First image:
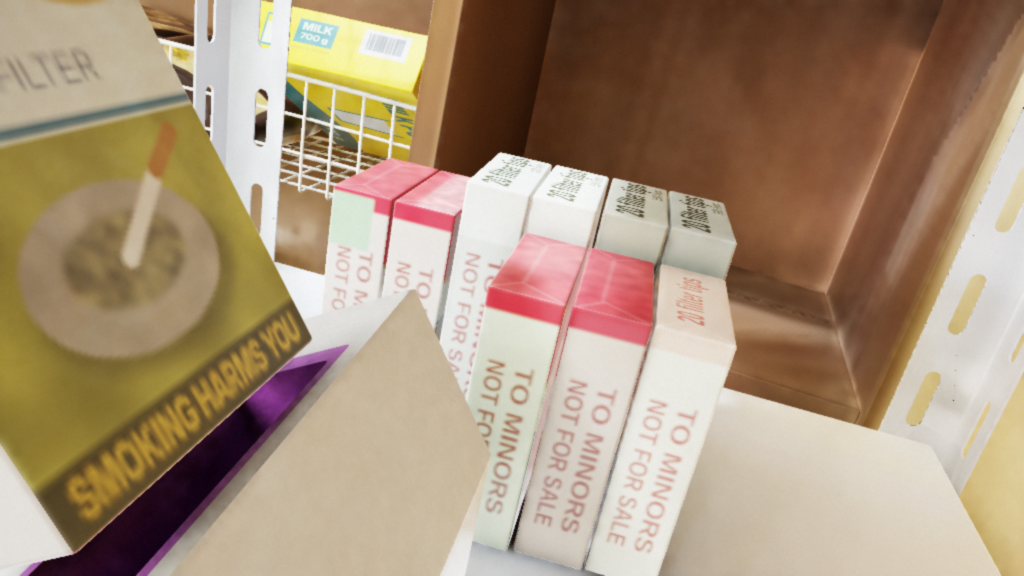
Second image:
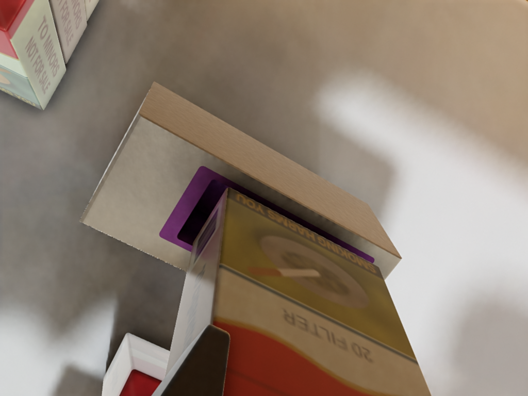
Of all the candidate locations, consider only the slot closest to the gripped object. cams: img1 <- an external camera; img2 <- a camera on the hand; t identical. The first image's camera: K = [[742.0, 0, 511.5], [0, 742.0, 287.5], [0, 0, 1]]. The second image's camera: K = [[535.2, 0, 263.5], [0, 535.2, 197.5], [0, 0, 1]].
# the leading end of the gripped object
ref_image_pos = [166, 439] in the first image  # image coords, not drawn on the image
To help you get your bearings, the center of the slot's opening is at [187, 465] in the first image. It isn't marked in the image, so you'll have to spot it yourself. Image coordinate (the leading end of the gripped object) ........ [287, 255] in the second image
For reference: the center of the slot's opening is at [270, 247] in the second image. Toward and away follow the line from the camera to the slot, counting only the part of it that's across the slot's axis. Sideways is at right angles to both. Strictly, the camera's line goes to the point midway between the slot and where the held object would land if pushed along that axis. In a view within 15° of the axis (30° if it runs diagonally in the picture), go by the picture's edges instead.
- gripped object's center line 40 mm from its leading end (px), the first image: [17, 189]
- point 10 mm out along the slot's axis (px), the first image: [154, 413]
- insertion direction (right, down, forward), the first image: [0.36, 0.88, 0.32]
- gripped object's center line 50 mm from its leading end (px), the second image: [300, 365]
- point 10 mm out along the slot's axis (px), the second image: [273, 263]
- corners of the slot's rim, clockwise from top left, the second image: [212, 178], [360, 257], [320, 308], [175, 237]
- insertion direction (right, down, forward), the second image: [-0.08, -0.40, 0.91]
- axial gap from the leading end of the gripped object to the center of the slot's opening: 7.0 mm
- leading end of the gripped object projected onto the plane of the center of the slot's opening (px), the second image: [284, 244]
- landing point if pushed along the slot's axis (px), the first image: [190, 476]

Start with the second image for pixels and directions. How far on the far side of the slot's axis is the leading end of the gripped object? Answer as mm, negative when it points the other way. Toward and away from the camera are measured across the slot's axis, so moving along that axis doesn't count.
-0.1

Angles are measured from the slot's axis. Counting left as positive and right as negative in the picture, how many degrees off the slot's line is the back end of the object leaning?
4°

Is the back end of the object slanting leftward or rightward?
It slants leftward.

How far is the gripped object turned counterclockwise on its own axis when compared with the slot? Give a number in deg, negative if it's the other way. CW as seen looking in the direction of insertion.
1
